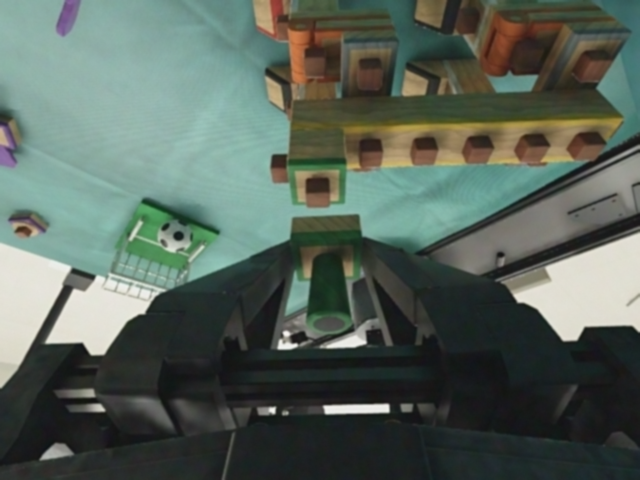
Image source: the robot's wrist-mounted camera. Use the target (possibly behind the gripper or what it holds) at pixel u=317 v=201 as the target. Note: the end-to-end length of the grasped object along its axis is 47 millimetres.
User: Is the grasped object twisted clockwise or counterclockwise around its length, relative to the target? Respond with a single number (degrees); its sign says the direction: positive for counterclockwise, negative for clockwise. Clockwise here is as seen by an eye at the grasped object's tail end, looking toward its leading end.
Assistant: 1.6
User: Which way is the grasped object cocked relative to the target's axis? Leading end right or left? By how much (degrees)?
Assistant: Right, 0.2°
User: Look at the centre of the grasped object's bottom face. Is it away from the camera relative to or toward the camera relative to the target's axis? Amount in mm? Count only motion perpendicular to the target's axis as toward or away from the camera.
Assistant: Toward, 0.3 mm
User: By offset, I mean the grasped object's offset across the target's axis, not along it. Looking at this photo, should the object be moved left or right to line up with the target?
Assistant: It should be moved left.
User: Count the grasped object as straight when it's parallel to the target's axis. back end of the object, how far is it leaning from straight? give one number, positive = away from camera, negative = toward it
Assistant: -4.3°
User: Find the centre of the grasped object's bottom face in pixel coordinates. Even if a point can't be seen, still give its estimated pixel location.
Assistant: (326, 236)
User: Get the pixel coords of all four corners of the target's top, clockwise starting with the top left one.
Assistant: (305, 193), (329, 192), (329, 209), (306, 209)
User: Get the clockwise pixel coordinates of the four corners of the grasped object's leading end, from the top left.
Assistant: (291, 215), (360, 212), (358, 255), (298, 257)
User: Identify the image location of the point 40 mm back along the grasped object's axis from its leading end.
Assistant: (328, 308)
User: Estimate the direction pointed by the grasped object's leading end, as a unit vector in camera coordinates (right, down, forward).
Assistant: [0.00, -0.75, 0.66]
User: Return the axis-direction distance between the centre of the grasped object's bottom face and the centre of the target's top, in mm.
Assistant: 24.3 mm
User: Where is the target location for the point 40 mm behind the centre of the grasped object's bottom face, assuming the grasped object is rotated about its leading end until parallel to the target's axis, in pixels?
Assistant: (329, 312)
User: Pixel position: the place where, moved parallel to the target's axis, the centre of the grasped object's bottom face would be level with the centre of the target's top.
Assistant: (325, 200)
